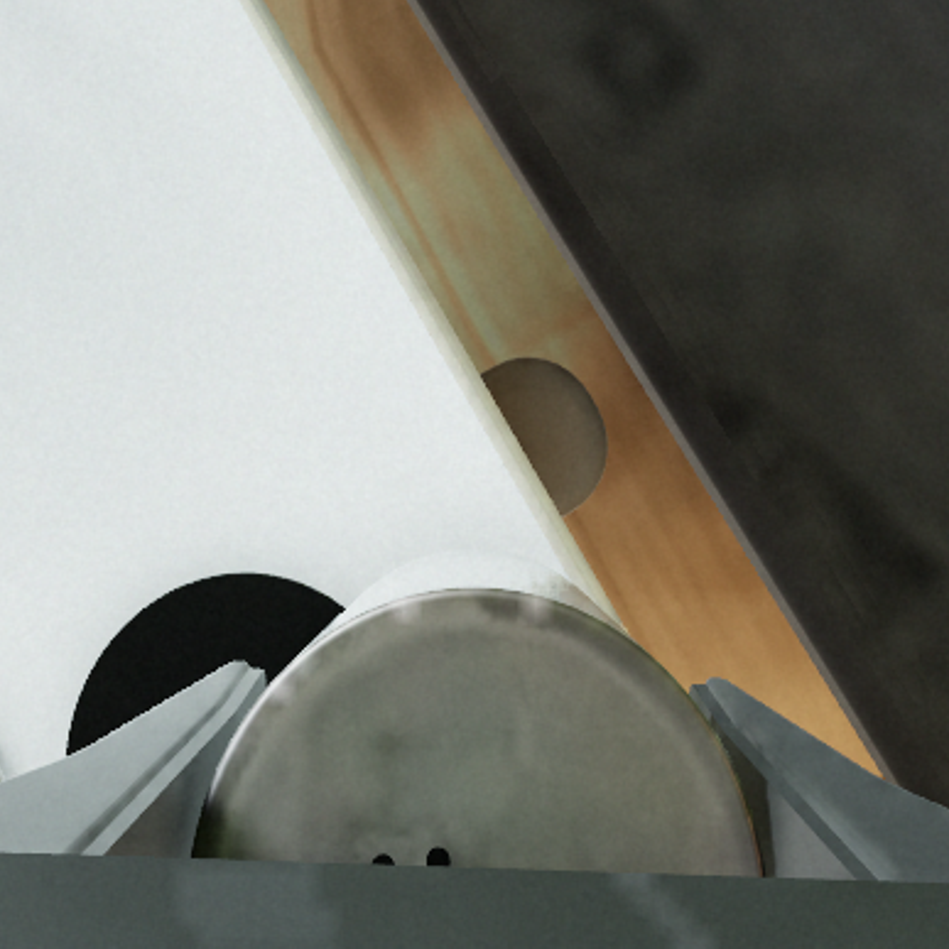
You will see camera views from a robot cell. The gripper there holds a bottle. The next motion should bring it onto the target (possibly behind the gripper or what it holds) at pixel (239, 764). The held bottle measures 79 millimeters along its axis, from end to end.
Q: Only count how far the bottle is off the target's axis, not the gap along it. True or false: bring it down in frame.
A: True
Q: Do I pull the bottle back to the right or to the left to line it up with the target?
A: left
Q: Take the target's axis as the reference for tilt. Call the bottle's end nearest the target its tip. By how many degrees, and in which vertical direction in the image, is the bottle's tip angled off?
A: 4° down
